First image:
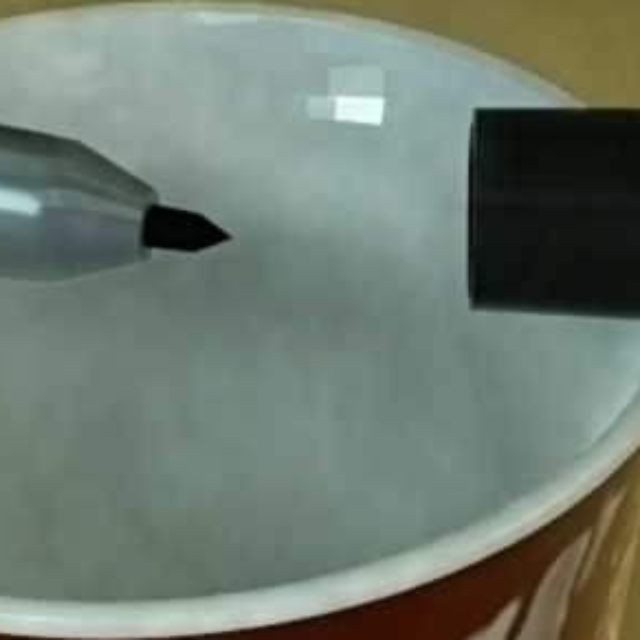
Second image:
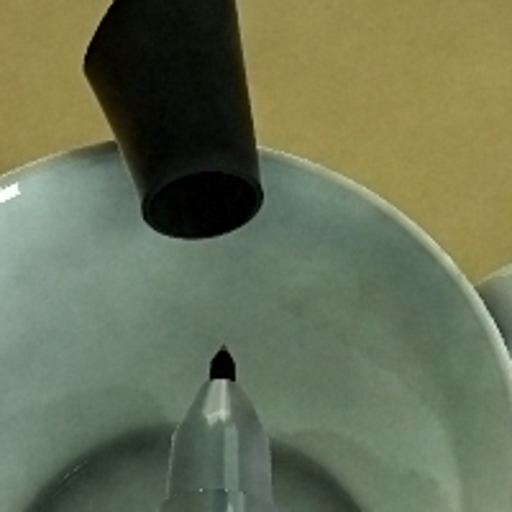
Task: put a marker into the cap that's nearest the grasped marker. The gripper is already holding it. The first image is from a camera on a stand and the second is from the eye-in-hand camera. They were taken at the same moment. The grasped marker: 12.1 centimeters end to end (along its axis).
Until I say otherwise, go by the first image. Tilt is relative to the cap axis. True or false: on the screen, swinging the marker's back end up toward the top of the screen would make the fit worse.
True

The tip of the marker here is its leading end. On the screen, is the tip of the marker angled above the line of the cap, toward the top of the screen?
No

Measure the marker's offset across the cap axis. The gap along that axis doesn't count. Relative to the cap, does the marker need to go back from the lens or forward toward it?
Forward toward the lens, 2 mm.

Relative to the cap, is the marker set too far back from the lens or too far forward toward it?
Too far back from the lens, 2 mm.

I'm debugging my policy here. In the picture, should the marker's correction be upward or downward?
Upward

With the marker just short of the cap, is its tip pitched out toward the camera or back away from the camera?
Out toward the camera

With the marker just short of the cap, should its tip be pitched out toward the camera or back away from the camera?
Back away from the camera

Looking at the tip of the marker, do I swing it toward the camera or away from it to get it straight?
Away
